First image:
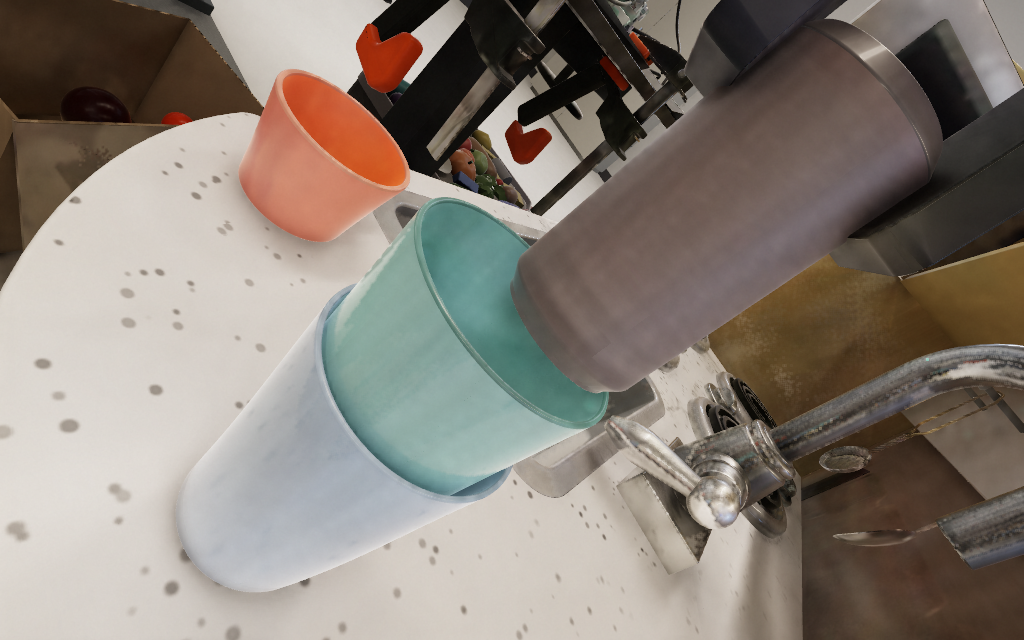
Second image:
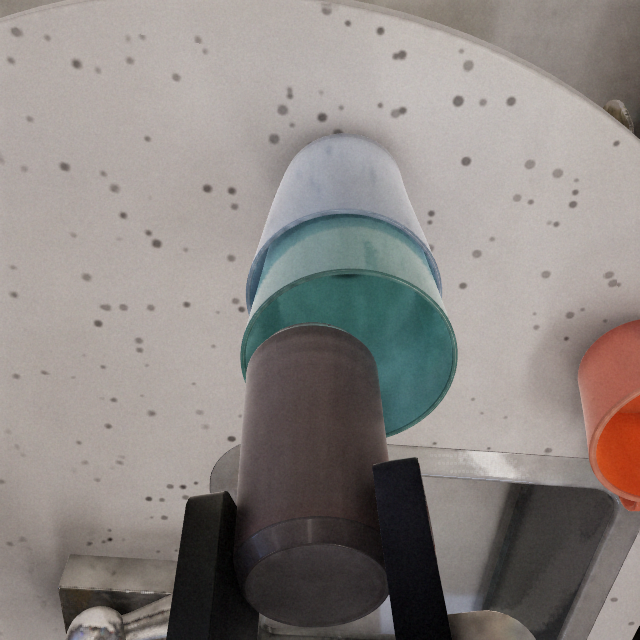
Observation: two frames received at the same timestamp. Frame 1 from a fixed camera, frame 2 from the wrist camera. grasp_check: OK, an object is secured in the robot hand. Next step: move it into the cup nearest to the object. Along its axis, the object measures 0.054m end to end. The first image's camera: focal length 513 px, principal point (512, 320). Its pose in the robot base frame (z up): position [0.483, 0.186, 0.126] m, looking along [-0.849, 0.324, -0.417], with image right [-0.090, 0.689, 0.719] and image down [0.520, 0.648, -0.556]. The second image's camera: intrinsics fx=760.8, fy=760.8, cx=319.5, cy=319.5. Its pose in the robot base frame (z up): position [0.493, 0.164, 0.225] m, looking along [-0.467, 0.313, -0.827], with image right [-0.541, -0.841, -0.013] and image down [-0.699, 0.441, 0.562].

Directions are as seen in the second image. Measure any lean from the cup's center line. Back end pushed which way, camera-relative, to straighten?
Toward the camera.
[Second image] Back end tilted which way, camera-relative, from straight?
Away from the camera.
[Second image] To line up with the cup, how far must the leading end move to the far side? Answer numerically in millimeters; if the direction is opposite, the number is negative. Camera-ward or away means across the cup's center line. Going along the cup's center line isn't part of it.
+2.0
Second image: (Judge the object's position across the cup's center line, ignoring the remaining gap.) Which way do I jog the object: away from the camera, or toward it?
away
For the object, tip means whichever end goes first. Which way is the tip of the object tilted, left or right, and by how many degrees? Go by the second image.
Left, 2 degrees
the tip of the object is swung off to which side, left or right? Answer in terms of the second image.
left
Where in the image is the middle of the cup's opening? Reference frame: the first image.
(522, 305)
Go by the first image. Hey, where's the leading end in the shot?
(558, 332)
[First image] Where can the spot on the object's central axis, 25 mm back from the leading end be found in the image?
(684, 236)
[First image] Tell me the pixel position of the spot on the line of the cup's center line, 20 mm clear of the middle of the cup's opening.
(612, 234)
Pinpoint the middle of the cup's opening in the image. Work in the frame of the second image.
(348, 362)
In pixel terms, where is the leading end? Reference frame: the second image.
(311, 365)
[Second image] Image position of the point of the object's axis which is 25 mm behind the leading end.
(313, 452)
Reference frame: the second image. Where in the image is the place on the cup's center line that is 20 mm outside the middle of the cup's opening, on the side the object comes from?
(350, 423)
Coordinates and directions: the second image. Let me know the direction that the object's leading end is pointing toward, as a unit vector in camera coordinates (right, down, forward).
[-0.02, -0.62, 0.79]
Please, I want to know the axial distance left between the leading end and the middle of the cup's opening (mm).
3.6
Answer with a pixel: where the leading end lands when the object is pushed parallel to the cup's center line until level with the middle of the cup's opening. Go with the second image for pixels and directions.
(312, 355)
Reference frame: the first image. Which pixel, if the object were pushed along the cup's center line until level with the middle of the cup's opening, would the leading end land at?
(542, 344)
